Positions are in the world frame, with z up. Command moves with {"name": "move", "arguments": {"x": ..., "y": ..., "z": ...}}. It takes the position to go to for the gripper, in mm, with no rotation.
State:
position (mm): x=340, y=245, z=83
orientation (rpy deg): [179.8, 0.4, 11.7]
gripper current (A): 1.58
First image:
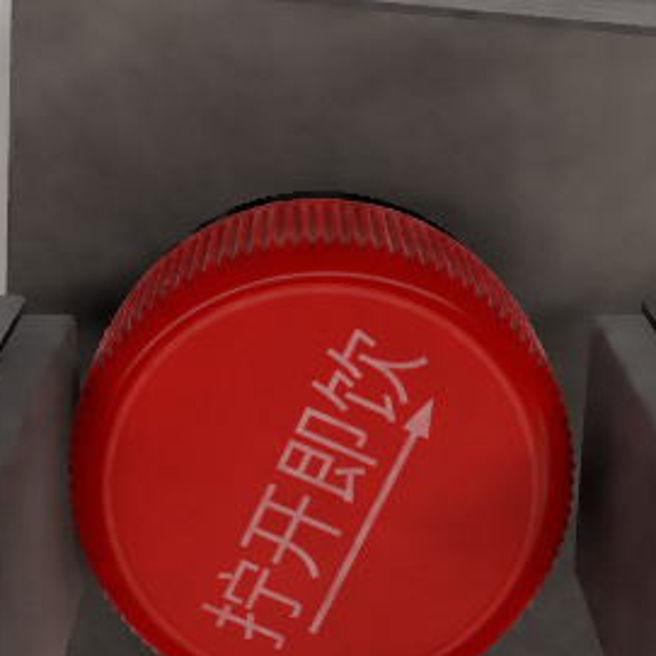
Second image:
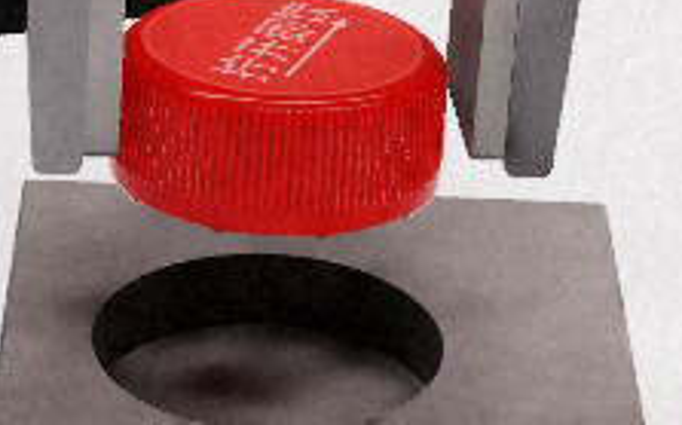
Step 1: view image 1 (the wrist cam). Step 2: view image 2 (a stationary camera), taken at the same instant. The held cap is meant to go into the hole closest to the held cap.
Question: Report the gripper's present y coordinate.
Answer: 245 mm
